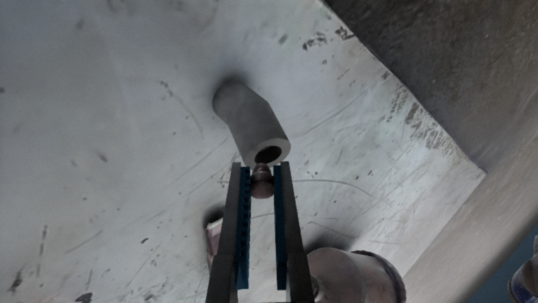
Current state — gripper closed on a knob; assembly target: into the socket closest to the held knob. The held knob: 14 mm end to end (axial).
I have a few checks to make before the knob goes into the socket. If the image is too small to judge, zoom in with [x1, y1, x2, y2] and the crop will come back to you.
[200, 110, 300, 210]
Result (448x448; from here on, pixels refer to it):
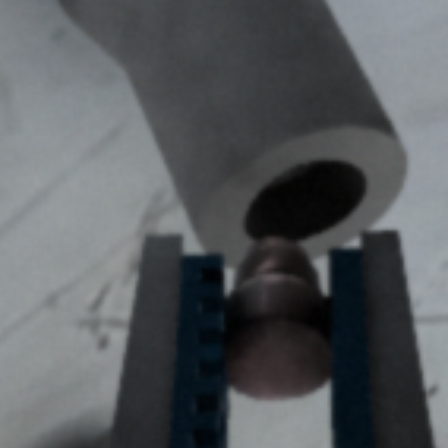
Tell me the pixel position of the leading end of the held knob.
[275, 263]
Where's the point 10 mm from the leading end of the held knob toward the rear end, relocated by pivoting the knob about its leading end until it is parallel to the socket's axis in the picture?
[312, 344]
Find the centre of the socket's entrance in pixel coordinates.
[305, 202]
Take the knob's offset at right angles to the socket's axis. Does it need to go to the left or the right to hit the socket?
right
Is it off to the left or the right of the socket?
left
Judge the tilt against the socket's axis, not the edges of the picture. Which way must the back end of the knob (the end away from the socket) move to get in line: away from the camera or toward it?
Away from the camera
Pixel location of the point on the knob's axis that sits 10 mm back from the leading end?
[275, 332]
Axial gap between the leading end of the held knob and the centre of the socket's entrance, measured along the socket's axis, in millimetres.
11 mm
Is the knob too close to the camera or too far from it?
Too close
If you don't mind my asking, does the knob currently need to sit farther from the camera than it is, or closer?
farther
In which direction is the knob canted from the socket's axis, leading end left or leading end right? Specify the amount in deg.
Right, 16°
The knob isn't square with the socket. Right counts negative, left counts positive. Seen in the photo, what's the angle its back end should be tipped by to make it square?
-16°
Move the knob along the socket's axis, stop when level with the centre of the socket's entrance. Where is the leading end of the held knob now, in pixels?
[237, 179]
